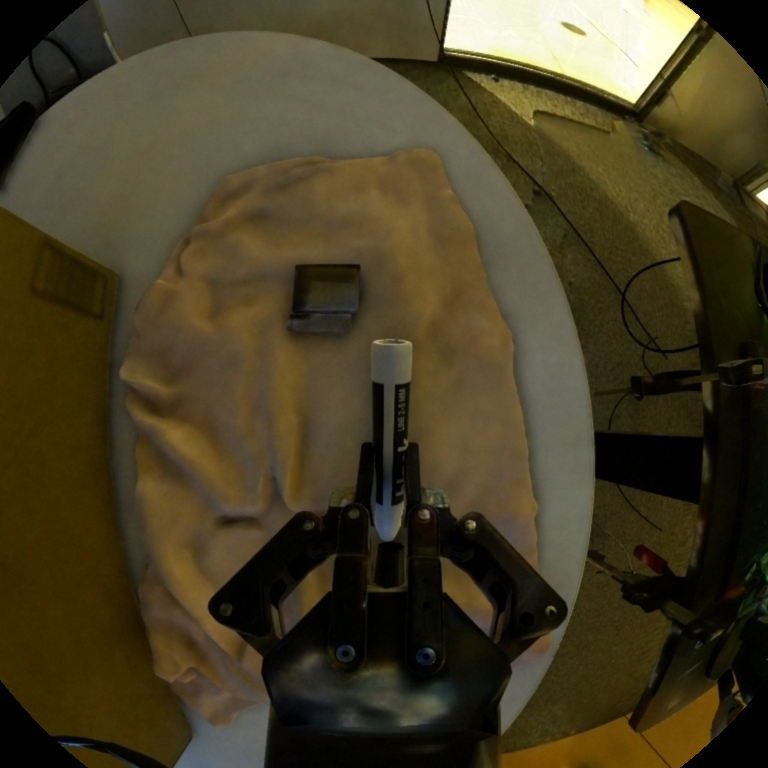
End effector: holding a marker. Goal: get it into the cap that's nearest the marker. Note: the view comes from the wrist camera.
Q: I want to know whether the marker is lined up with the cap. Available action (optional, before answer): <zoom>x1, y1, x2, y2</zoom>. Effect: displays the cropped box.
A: <zoom>300, 440, 430, 570</zoom>
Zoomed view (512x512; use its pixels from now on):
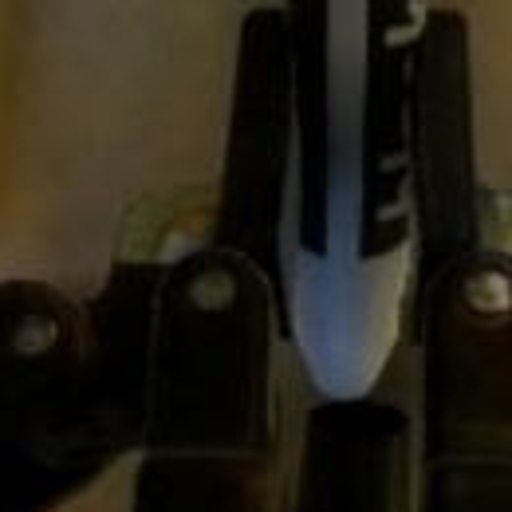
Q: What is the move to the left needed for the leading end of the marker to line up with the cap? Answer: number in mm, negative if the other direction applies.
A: -2
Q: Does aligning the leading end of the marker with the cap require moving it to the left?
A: no
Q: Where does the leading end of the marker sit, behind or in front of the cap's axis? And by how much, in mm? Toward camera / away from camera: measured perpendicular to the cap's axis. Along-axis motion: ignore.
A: 0 mm
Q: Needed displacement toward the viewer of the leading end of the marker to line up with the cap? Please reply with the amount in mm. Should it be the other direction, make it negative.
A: 0
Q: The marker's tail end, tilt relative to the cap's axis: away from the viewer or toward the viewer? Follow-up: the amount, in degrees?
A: toward, 22 degrees
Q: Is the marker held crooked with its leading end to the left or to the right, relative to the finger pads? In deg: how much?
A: left, 1 degree
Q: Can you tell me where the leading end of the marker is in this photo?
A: [344, 380]
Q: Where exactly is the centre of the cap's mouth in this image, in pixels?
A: [358, 418]
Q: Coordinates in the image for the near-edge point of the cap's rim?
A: [357, 437]
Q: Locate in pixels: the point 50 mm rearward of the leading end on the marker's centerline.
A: [352, 85]
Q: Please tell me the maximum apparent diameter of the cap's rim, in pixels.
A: 101 px
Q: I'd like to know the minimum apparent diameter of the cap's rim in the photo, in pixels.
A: 36 px
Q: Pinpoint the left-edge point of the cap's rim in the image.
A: [307, 415]
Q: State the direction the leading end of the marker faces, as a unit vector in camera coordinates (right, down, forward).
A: [-0.01, 0.96, 0.27]
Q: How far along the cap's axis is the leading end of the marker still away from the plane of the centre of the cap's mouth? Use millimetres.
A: 6 mm
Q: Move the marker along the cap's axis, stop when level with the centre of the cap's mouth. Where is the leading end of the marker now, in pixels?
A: [342, 417]
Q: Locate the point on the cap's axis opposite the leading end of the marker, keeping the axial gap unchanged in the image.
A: [360, 381]
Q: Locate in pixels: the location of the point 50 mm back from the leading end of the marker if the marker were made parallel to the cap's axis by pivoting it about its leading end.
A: [362, 43]
